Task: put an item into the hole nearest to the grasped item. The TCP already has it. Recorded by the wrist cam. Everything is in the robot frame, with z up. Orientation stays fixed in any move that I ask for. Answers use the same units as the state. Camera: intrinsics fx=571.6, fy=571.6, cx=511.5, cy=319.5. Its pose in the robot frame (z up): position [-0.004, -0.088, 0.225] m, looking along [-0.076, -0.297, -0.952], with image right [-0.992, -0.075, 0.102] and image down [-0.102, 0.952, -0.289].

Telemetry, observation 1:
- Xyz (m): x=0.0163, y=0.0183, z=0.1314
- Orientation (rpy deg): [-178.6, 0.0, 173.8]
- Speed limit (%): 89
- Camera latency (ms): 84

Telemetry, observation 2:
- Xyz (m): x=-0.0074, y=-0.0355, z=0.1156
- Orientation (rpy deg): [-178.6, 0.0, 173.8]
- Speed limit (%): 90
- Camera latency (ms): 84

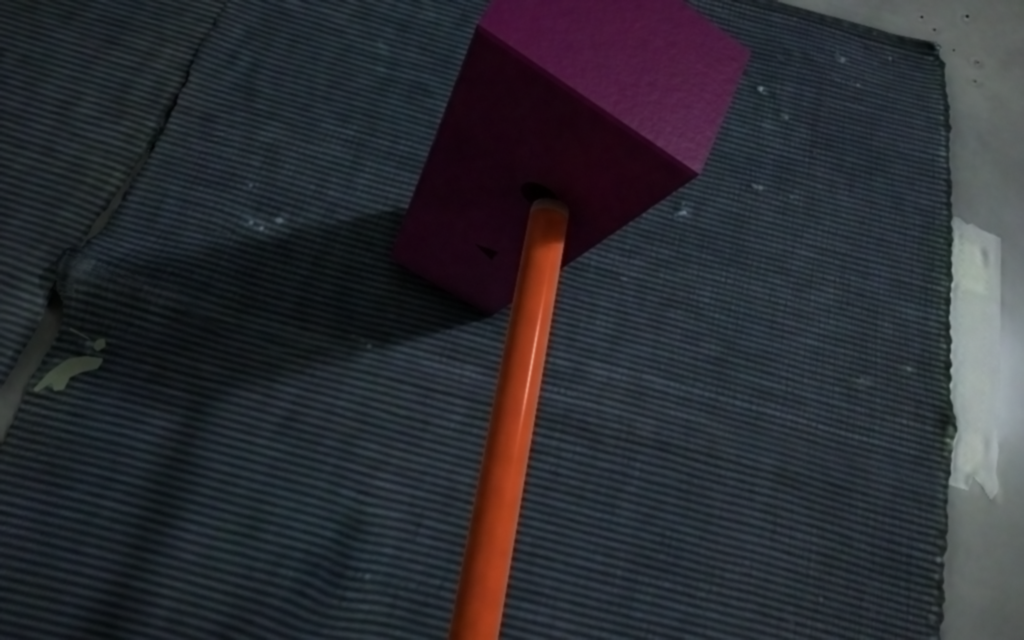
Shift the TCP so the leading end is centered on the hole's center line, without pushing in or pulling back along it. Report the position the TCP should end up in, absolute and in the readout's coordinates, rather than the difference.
x=-0.0042, y=-0.0367, z=0.1134

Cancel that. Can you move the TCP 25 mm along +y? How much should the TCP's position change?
x=0.0000, y=0.0250, z=0.0000

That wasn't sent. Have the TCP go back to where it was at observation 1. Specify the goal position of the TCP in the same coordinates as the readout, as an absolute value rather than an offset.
x=0.0163, y=0.0183, z=0.1314
